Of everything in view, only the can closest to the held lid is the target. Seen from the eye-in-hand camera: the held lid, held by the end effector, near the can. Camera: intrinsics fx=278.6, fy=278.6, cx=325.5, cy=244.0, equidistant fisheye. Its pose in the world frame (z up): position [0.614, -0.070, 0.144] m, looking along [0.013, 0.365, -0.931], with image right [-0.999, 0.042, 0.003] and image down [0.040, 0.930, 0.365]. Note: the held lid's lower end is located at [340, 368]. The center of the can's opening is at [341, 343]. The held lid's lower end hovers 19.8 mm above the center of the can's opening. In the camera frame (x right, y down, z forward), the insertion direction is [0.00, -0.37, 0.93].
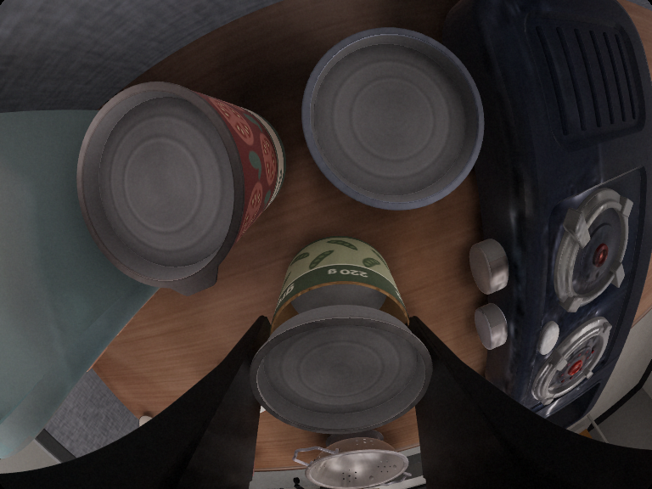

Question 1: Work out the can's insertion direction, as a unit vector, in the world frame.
[0.00, 0.00, -1.00]
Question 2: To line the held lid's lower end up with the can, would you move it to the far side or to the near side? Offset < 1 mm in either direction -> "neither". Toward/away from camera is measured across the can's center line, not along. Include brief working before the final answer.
Leading end at [340, 368], can at [341, 343]
Gap along the axis ≈ 19.8 mm
Pushed straight in, it lands at [338, 334]
Its miss has a component of 8.7 px to the near side
Scale that way ≈ 1.71 px/mm
Offset = 8.7 / 1.71 = 5.1 mm
Answer: far side
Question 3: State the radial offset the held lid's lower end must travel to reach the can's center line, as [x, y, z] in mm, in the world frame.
[-1.1, 5.1, 0.0]
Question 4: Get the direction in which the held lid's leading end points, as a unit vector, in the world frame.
[0.00, 0.00, -1.00]
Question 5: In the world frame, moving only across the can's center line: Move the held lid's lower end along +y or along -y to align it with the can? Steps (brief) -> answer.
Move right ≈ 0.9 mm, along [-1.00, -0.04, 0.00]
Move to the far side ≈ 5.1 mm, along [-0.04, 1.00, 0.00]
y: 0.9 × -0.04 + 5.1 × 1.0 = 5.1 mm
Answer: +y
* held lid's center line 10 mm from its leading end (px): [342, 388]
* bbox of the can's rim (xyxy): [272, 284, 408, 386]
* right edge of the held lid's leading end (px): [418, 359]
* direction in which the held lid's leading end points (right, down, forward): [0.00, -0.37, 0.93]
